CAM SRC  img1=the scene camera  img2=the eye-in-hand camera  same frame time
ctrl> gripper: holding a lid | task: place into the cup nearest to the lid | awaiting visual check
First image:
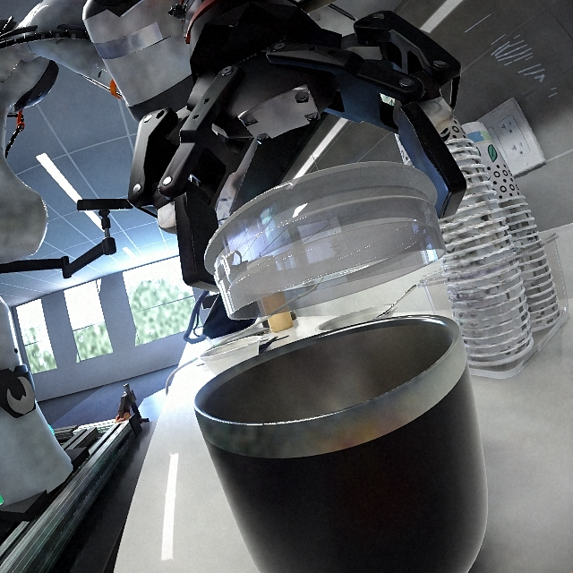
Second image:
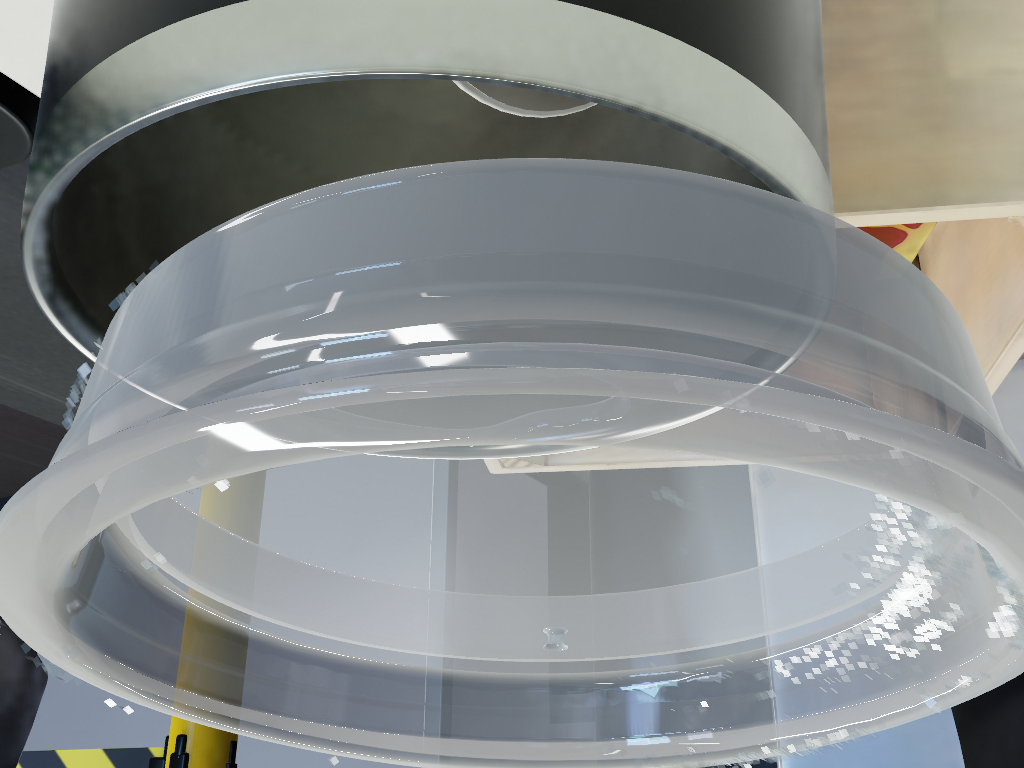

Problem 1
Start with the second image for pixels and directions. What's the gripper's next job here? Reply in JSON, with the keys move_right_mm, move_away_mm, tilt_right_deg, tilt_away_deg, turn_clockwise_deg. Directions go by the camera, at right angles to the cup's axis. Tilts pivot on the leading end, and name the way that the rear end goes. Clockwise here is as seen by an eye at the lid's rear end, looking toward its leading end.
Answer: {"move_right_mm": -8.7, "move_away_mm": 10.9, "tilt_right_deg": 1, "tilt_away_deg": 8, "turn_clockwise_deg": 0}
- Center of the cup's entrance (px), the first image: (323, 356)
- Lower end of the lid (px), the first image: (338, 290)
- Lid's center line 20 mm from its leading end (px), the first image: (320, 232)
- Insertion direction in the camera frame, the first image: [0.28, 0.96, -0.02]
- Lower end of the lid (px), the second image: (528, 450)
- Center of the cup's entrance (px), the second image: (438, 330)
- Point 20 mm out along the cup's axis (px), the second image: (430, 520)
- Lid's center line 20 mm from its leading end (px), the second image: (527, 685)
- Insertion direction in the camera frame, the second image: [0.00, -0.92, 0.40]
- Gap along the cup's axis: 17 mm
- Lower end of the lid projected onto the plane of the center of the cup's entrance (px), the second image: (528, 279)
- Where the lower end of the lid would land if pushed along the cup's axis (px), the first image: (352, 340)

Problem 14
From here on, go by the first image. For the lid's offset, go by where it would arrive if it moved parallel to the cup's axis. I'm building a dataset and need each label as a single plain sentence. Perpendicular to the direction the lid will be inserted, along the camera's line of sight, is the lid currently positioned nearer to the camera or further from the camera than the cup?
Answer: It is positioned further from the camera.

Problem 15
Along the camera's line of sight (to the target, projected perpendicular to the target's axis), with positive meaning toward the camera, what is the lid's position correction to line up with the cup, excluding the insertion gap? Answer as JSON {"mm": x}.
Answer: {"mm": 10}
